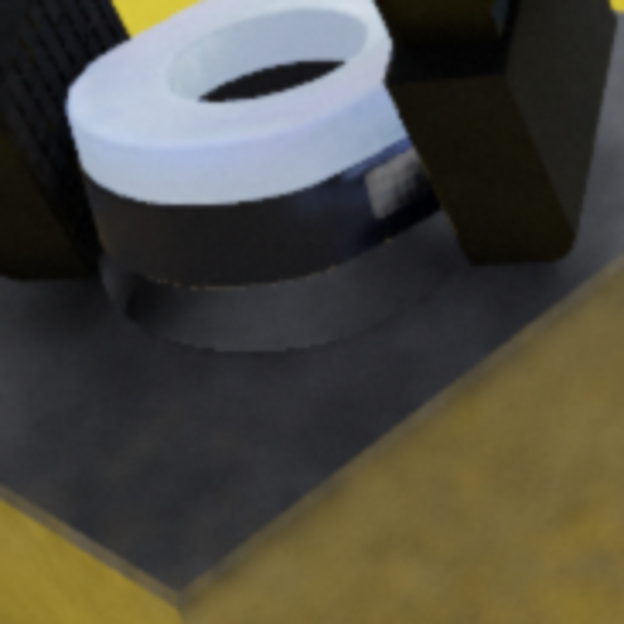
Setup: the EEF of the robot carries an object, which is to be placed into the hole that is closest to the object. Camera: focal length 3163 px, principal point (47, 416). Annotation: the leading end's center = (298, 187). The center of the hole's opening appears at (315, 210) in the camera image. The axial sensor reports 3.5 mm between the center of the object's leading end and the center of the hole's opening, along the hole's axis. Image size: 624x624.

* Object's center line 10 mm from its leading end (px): (264, 52)
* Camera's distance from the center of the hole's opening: 21.7 cm
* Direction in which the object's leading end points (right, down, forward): [0.26, 0.85, 0.47]

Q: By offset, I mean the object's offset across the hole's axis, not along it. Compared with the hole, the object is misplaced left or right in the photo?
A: Left

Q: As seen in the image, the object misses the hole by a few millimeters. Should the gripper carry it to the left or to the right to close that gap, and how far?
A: To the right, 0.7 mm

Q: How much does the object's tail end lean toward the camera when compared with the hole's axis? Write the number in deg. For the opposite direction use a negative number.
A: -8

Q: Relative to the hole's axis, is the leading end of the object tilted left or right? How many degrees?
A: 2° left

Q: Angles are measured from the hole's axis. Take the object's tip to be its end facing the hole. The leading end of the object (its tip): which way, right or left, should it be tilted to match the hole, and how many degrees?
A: Right, 2°

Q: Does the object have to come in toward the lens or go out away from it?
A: out

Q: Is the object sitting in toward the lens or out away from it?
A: in
